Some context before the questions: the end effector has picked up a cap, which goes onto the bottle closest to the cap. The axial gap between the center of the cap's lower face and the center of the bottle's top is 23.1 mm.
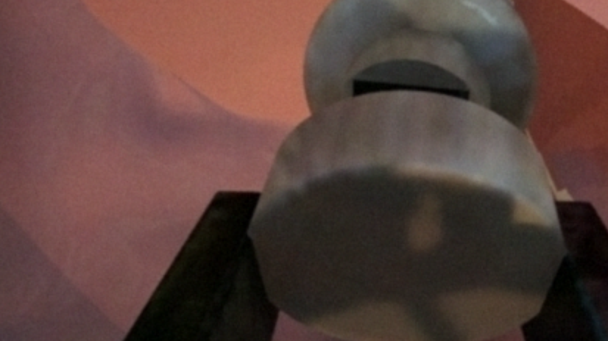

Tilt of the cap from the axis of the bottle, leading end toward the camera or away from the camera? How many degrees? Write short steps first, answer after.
Leading end at (408, 201)
10 mm back along its center line: (405, 262)
If it were straight, that would be at (401, 248)
The difference has a component of 13.8 px away from the camera
At about 6.16 px/mm, that's 13.8 / 6.16 = 2.2 mm
Its back end leans asin(2.2 / 10) = 13° that way, so its leading end points toward the camera
Answer: Toward, 13 degrees

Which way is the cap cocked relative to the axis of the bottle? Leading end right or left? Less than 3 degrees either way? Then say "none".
Left

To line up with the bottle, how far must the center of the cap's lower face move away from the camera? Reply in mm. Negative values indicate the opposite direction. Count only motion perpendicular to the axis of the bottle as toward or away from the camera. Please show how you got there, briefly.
Leading end at (408, 201), bottle at (407, 137)
Gap along the axis ≈ 23.1 mm
Pushed straight on, it lands at (420, 128)
Its miss has a component of 11.1 px toward the camera
Scale that way ≈ 4.74 px/mm
Offset = 11.1 / 4.74 = 2.3 mm
Answer: 2.3

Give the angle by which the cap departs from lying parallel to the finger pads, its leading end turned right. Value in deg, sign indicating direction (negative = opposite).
3

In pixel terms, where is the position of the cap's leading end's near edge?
(433, 92)

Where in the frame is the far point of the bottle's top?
(396, 203)

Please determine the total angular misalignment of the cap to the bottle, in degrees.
14 degrees
